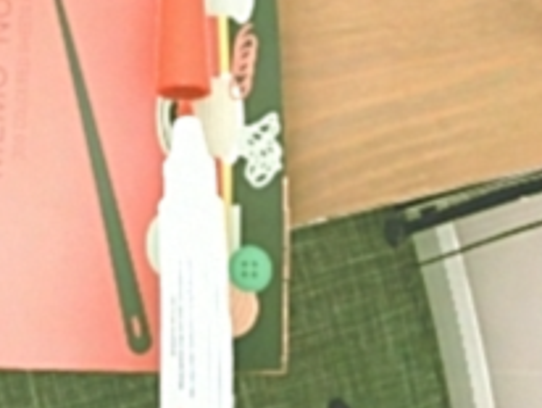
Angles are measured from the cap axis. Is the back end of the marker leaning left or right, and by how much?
Right, 3°
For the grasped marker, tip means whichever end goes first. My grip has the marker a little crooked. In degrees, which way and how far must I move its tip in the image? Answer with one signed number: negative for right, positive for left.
-3°
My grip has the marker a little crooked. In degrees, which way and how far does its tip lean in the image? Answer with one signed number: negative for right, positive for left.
3°
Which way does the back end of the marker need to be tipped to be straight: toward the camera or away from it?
The back end needs to be tipped away from the camera.
